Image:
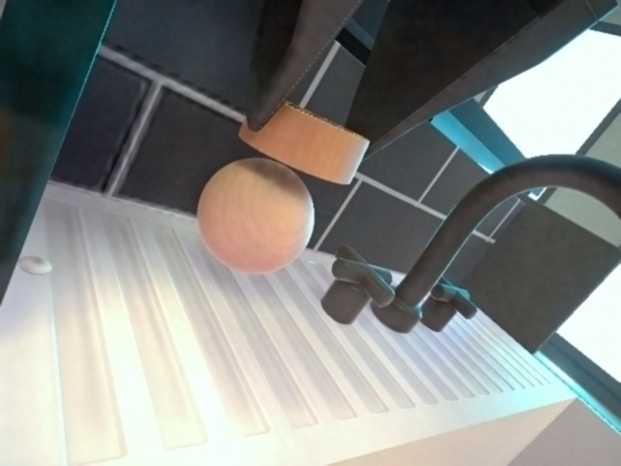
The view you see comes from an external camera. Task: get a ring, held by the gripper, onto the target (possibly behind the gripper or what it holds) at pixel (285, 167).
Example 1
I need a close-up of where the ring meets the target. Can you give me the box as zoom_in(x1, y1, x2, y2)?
zoom_in(210, 50, 390, 230)
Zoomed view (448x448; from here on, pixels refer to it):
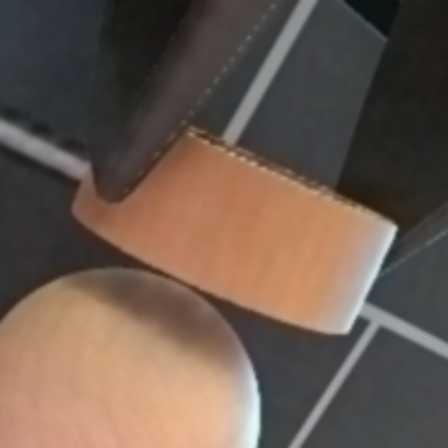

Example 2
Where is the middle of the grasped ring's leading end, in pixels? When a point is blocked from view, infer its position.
(213, 268)

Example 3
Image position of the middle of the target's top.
(188, 292)

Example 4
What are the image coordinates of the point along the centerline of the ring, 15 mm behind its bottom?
(257, 164)

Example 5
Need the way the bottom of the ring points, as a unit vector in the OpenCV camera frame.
[-0.40, 0.87, 0.29]

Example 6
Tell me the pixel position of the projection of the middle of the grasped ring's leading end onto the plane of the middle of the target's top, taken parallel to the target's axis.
(197, 296)

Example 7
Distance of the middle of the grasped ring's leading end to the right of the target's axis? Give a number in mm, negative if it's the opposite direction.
+1.3

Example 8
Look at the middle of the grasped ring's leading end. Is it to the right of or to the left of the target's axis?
Right

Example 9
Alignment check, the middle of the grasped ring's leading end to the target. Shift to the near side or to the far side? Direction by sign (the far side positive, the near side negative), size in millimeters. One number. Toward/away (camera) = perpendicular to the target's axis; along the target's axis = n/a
-1.3

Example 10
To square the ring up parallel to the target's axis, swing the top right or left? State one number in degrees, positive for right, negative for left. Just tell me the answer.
+8

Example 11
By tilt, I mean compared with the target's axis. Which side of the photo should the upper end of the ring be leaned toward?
The right.

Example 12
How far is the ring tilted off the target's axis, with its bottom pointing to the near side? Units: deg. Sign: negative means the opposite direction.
0
